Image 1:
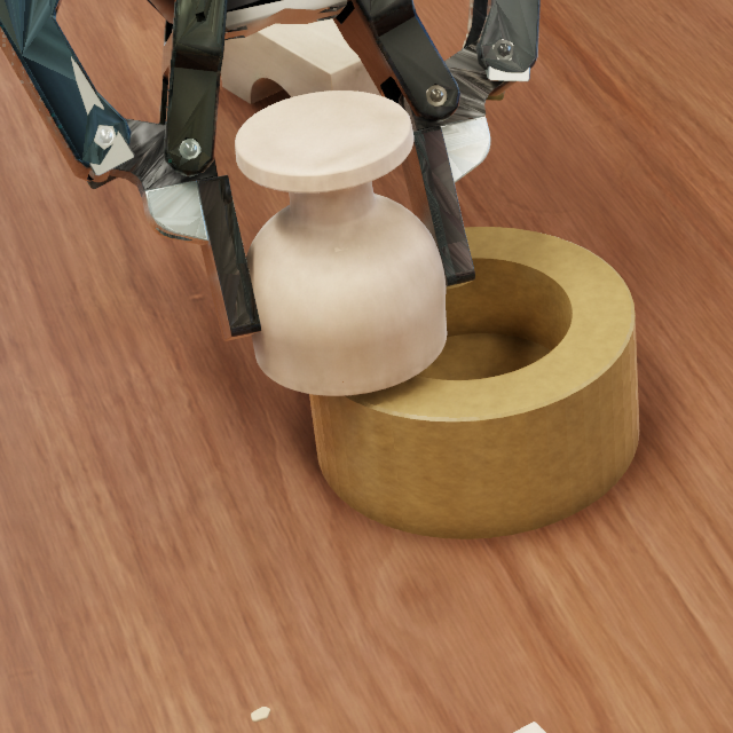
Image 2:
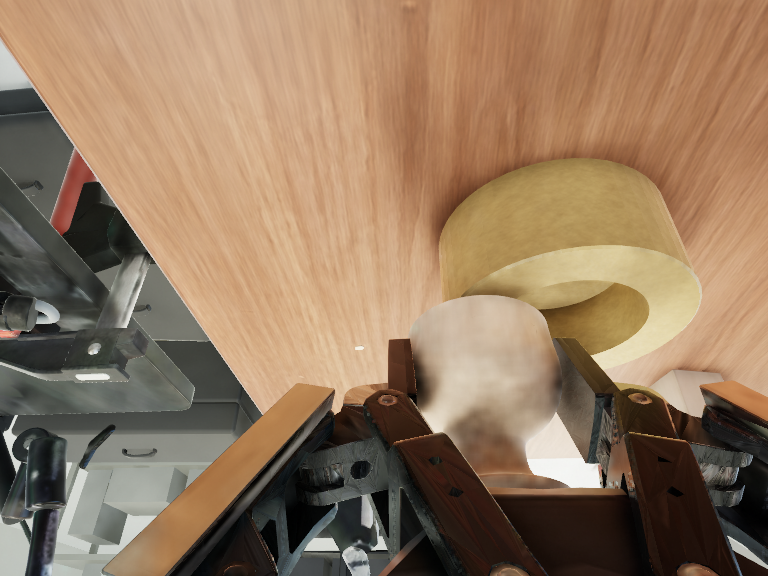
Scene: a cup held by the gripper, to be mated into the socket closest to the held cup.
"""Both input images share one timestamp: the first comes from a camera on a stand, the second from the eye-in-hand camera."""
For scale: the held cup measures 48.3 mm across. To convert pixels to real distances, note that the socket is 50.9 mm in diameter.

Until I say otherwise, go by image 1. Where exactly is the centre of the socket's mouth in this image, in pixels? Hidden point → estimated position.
(467, 317)
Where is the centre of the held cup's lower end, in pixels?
(351, 342)
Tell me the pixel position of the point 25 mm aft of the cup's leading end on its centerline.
(339, 253)
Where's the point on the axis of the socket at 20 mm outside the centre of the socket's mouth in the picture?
(461, 249)
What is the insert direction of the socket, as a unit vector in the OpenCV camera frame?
[0.09, 0.80, 0.59]
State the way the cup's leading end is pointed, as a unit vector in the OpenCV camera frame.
[0.11, 0.83, 0.54]
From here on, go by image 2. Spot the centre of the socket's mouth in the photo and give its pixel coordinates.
(566, 325)
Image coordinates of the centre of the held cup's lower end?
(476, 336)
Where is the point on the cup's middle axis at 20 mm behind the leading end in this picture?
(483, 390)
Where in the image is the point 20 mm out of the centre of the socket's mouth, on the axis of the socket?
(579, 380)
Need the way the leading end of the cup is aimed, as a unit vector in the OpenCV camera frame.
[0.01, -0.78, 0.63]
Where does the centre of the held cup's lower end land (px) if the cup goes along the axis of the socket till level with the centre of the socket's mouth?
(475, 330)
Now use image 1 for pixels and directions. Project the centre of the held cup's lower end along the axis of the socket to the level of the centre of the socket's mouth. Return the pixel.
(352, 351)
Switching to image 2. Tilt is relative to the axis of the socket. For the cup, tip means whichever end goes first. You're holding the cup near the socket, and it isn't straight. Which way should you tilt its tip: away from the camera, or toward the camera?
toward
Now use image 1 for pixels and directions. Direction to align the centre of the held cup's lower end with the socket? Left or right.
right
